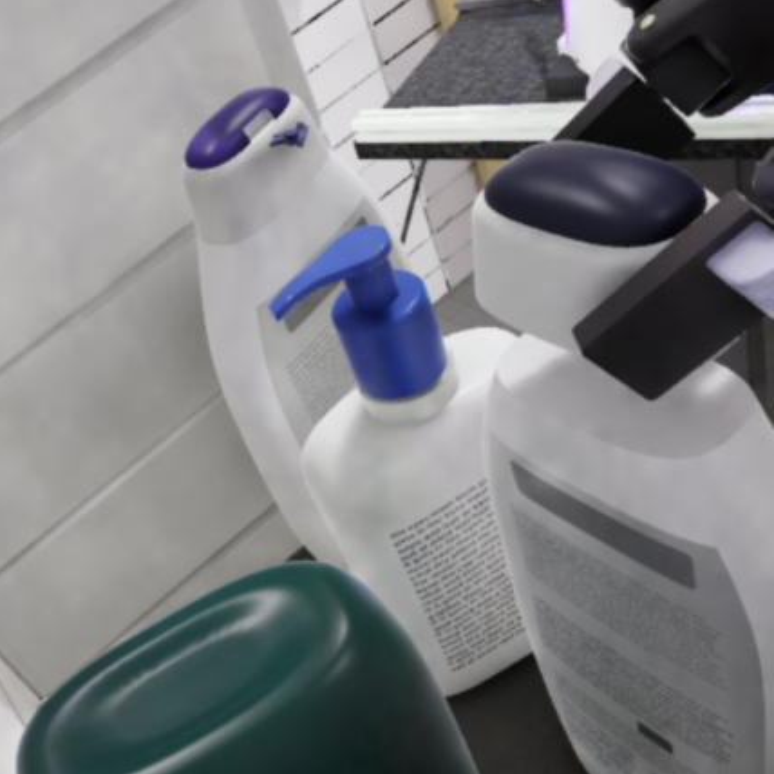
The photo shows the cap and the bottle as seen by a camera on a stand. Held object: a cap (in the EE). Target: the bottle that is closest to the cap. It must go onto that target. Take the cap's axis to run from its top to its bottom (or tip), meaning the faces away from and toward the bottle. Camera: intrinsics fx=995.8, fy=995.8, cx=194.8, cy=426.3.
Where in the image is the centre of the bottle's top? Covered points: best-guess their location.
[615, 381]

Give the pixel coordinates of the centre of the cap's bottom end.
[601, 300]

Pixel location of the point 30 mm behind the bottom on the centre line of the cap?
[585, 180]

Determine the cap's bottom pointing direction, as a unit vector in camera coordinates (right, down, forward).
[0.35, 0.71, 0.61]

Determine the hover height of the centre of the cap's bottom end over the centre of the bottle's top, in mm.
26.4 mm

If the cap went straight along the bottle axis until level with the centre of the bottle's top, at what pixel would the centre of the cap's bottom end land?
[617, 387]

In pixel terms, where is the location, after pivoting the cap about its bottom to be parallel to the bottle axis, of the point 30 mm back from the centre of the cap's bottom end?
[580, 184]

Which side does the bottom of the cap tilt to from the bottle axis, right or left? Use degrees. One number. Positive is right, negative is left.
-2.0

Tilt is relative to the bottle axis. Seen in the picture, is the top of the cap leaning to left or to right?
right
